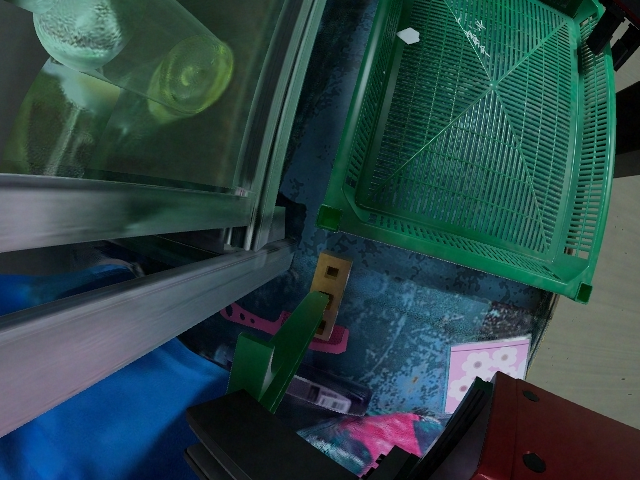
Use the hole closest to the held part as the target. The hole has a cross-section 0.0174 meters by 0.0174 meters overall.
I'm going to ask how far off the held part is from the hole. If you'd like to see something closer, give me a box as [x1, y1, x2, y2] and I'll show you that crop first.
[270, 260, 370, 360]
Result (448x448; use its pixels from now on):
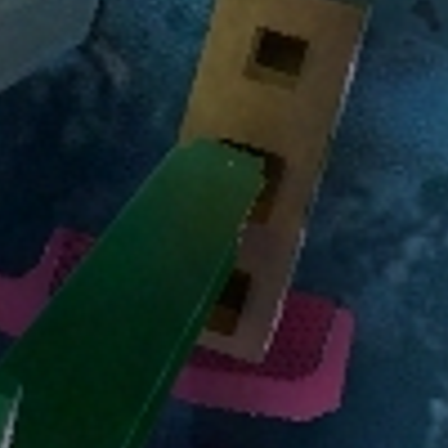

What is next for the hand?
Twist the held part 3 degrees counterclockwise, as seen from its tail end. Move the held part 4 mm right and 2 mm down in the image. Then guide it straight in.
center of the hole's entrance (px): (241,181)
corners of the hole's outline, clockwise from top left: (214,134), (287,157), (267,226), (195,203)
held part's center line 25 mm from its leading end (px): (197,214)
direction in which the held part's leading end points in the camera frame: [0.18, -0.10, 0.98]

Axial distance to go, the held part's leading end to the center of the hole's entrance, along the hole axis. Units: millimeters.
Unclear from this far: roughly 0 to 18 mm. A closer look would settle it.
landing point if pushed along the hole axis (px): (225,172)
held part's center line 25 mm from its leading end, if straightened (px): (195,212)
